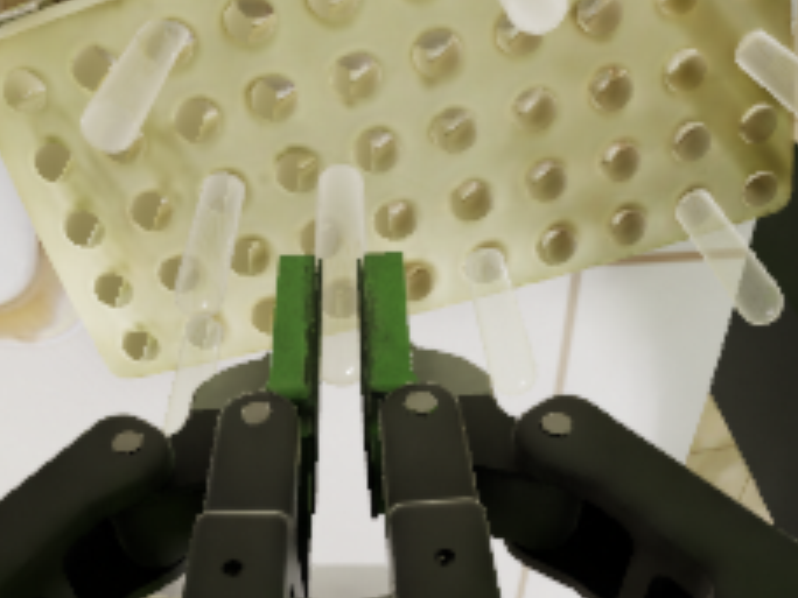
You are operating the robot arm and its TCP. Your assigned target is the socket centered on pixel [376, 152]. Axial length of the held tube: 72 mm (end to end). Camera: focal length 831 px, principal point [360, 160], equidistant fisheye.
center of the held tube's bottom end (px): [340, 184]
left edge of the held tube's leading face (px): [317, 185]
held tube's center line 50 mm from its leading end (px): [341, 302]
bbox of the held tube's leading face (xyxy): [318, 163, 363, 204]
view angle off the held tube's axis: 27°
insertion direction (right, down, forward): [-0.03, -0.45, 0.89]
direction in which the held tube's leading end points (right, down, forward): [-0.02, -0.43, 0.90]
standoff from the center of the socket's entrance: 11.4 mm
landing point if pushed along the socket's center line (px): [340, 163]
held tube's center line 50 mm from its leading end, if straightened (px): [342, 306]

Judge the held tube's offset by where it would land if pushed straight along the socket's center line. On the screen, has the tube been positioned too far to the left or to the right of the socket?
It has been positioned too far to the left.

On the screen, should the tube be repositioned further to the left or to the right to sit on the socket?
It should be repositioned further to the right.

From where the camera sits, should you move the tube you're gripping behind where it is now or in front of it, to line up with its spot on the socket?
In front

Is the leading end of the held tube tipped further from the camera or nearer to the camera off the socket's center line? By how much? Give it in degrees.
further, 1°
